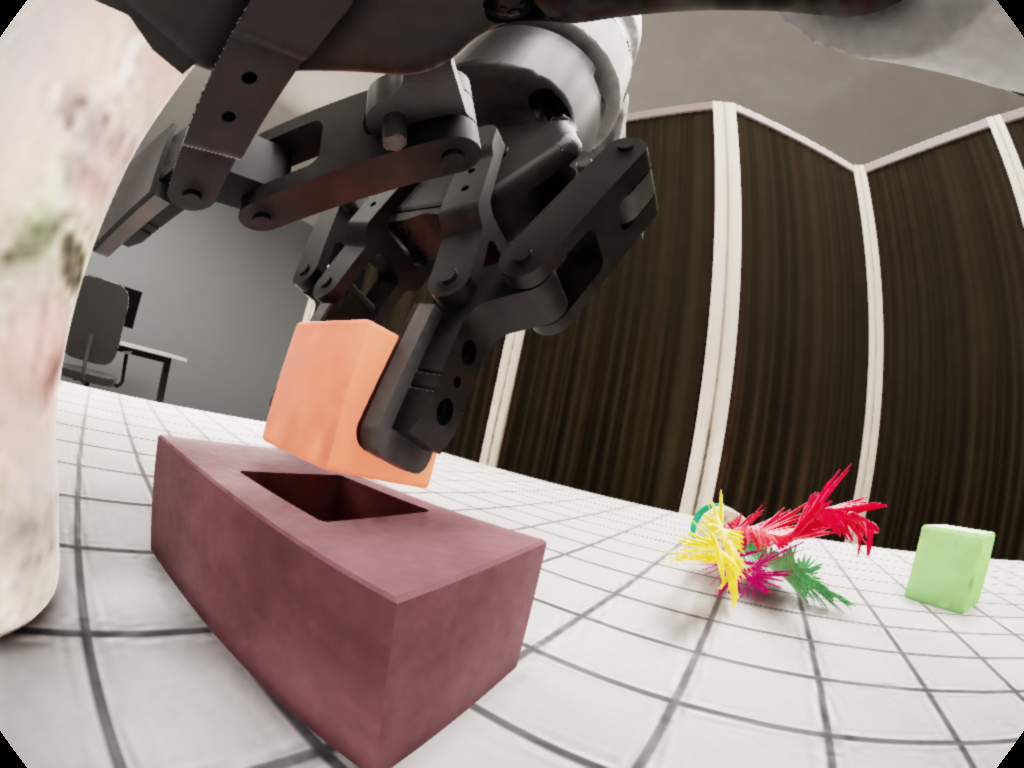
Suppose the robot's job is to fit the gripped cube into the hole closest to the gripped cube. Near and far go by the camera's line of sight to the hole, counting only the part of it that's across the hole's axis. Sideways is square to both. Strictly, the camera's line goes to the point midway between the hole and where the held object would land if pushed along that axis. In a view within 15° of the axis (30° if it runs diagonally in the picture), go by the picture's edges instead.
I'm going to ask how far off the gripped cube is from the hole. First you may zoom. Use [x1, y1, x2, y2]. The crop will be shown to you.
[150, 310, 480, 640]
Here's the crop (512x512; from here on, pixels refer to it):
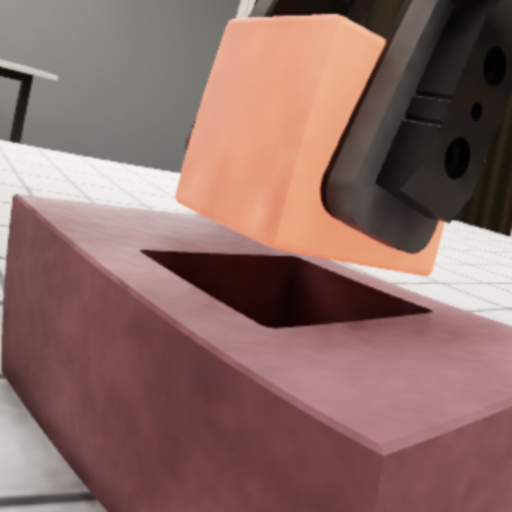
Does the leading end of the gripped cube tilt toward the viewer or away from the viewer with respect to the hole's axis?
Toward
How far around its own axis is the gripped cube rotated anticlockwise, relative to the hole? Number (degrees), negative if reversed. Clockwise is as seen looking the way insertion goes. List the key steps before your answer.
Across its leading end, its midline runs from (213, 221) to (369, 256)
Matched to the hole, that would run from (219, 224) to (362, 253)
So it's rolled about 7° clockwise
Final answer: -7
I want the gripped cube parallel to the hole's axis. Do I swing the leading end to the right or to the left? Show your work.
Leading end at (298, 241)
30 mm back along its center line: (343, 78)
If it were straight, that would be at (332, 73)
The difference has a component of 12.0 px to the right
At about 5.55 px/mm, that's 12.0 / 5.55 = 2.2 mm
Its rear end leans asin(2.2 / 30) = 4° that way, so its leading end points to the left
Final answer: Right
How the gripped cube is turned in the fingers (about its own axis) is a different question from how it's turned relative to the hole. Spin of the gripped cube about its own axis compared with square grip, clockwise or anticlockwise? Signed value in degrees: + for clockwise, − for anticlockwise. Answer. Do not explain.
6
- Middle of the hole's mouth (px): (284, 284)
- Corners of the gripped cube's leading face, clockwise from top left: (170, 200), (317, 236), (434, 278), (269, 248)
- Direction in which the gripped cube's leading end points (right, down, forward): [-0.23, 0.95, -0.20]
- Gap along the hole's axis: 7.8 mm
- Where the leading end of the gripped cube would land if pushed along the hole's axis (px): (291, 283)
